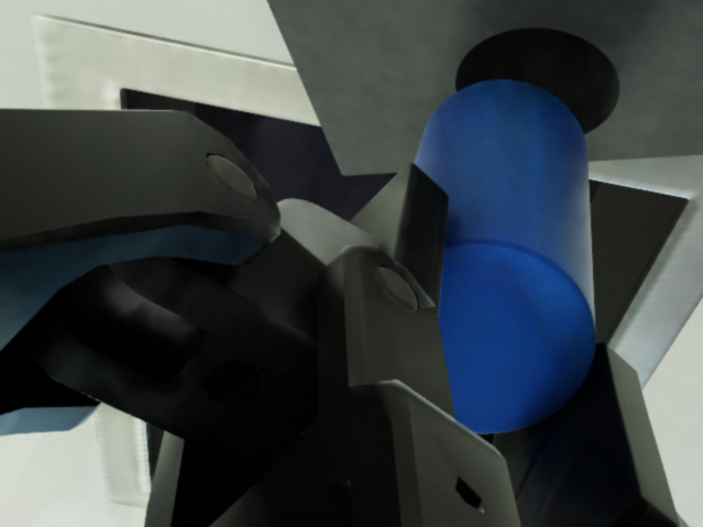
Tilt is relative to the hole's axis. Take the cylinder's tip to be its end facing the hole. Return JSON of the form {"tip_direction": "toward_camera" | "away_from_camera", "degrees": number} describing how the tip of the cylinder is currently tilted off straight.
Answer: {"tip_direction": "away_from_camera", "degrees": 26}
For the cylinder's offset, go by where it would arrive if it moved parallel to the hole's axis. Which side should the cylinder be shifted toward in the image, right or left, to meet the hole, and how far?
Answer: Right, 5.1 mm
